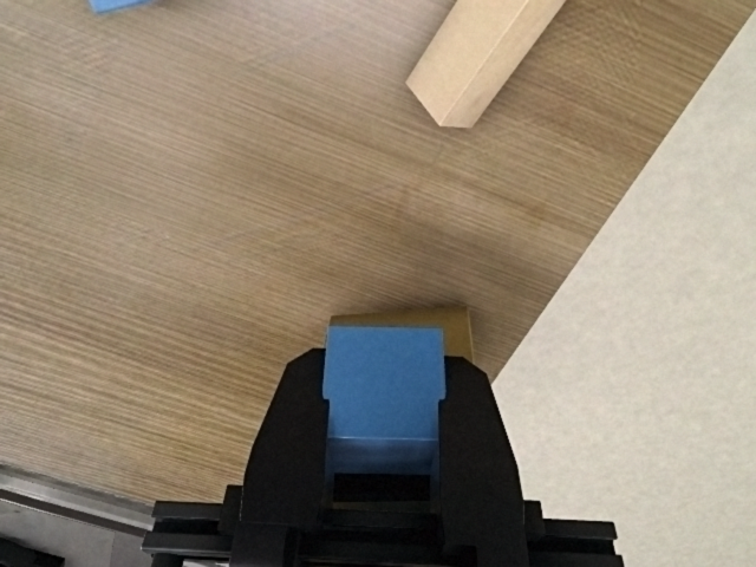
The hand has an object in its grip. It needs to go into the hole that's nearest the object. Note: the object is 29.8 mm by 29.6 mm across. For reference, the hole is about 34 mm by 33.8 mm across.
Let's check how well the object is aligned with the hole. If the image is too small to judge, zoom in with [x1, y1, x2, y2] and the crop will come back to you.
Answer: [210, 287, 490, 567]
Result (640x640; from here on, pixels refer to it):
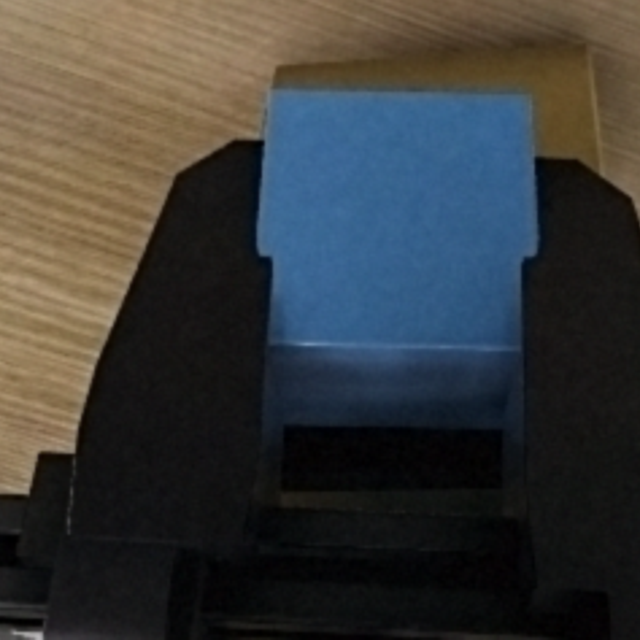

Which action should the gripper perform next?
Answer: Swing the object's rear end 4° left and 24° away from the camera, pivoting on its leading end. Shift the object 3.5 mm left. Then guide it straight in.
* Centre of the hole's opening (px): (378, 359)
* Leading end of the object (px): (395, 308)
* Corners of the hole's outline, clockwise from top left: (274, 271), (506, 260), (507, 468), (230, 474)
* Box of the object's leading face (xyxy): [270, 199, 517, 430]
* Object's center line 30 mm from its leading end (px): (397, 211)
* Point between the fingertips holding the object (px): (400, 199)
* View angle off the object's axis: 20°
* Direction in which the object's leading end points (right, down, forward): [0.00, 0.57, 0.82]
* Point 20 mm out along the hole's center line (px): (354, 250)
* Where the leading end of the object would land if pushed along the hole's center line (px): (405, 359)
